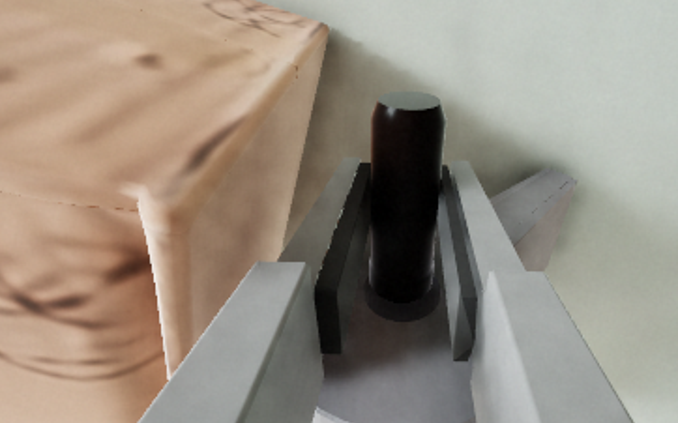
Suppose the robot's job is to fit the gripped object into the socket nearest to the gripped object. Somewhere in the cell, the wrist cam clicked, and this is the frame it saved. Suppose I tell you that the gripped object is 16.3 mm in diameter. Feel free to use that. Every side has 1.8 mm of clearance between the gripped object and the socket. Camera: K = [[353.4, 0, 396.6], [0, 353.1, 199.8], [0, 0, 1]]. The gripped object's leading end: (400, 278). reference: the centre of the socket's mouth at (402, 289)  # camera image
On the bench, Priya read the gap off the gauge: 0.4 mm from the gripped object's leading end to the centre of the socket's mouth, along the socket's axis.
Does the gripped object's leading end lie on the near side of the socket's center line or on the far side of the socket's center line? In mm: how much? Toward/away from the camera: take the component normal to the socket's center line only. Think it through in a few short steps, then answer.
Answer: Leading end at (400, 278), socket at (402, 289)
Gap along the axis ≈ 0.4 mm
Pushed straight in, it lands at (400, 279)
Its miss has a component of 9.4 px to the far side
Scale that way ≈ 2.92 px/mm
Offset = 9.4 / 2.92 = 3.2 mm
=> Far side, 3.2 mm
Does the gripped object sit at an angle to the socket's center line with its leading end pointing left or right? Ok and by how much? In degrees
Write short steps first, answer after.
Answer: Leading end at (400, 278)
30 mm back along its center line: (405, 178)
If it were straight, that would be at (404, 179)
The difference has a component of 1.1 px right
At about 4.65 px/mm, that's 1.1 / 4.65 = 0.2 mm
Its rear end leans asin(0.2 / 30) = 0° that way
=> 0 degrees
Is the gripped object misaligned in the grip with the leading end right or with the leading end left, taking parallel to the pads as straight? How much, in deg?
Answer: Left, 1 degree
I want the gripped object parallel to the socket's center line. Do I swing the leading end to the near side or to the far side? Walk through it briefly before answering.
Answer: If it were straight, the gripped object would be seen about 44° from end-on
It's seen about 45° from end-on
Its rear end leans 45 - 44 = 1° to the far side, so its leading end points to the near side
=> Far side
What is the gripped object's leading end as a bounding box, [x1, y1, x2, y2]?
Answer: [369, 257, 432, 303]
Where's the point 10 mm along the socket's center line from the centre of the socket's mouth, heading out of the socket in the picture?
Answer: (403, 260)
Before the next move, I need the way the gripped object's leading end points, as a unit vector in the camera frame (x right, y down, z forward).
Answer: [-0.03, 0.84, 0.53]
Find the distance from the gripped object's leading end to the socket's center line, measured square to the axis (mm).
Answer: 3.3 mm
